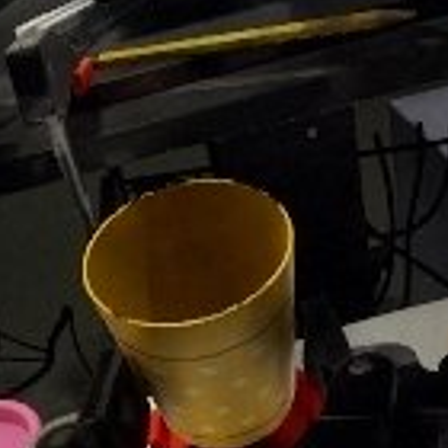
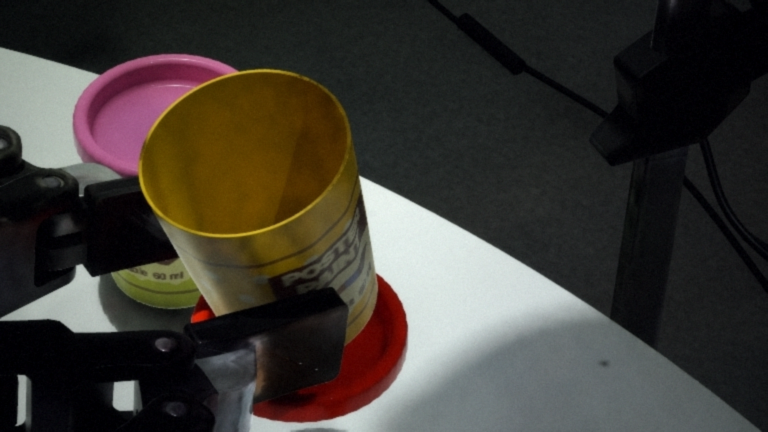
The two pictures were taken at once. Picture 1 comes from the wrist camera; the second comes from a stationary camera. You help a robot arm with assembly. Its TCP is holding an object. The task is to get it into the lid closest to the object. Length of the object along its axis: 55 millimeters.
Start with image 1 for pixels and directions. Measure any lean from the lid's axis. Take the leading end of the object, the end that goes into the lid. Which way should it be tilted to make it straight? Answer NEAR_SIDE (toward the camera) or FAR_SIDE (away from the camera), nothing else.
NEAR_SIDE
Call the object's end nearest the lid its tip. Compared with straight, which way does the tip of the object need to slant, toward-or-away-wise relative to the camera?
Toward the camera
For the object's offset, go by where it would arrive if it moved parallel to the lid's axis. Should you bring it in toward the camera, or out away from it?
In toward the camera
